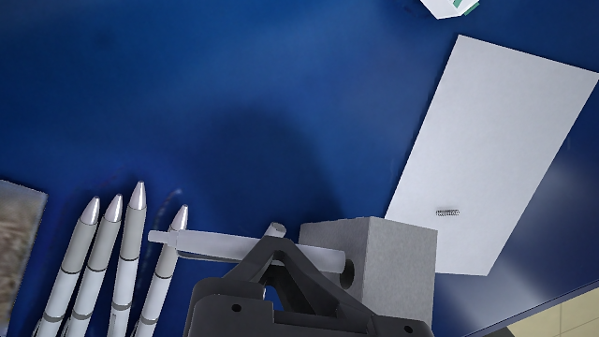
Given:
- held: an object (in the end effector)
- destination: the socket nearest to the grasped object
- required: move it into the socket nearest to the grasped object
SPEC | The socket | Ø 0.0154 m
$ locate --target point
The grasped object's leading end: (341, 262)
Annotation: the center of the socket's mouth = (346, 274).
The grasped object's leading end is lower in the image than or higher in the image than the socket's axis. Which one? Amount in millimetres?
Higher, 5.5 mm

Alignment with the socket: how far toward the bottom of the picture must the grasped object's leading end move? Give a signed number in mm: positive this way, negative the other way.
5.5

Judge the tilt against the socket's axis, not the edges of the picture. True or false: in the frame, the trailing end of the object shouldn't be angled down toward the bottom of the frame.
True

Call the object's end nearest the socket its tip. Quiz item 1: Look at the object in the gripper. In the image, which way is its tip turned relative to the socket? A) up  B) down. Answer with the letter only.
A

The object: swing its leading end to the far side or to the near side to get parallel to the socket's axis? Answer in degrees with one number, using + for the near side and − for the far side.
-9.9

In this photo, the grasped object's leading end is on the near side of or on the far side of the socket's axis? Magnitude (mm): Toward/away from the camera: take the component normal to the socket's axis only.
Far side, 3.1 mm

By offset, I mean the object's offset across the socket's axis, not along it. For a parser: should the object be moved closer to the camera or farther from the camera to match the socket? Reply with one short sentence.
It should be moved closer to the camera.
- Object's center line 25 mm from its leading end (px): (294, 255)
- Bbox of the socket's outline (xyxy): [339, 258, 354, 289]
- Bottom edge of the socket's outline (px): (344, 289)
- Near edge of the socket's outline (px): (354, 275)
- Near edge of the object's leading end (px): (345, 262)
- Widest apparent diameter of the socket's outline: 31 px
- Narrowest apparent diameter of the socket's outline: 15 px
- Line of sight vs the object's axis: 71.5 degrees
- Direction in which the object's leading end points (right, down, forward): [0.97, 0.17, 0.19]
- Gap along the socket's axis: 1.9 mm
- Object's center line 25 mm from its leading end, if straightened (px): (297, 254)
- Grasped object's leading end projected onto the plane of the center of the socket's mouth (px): (345, 262)
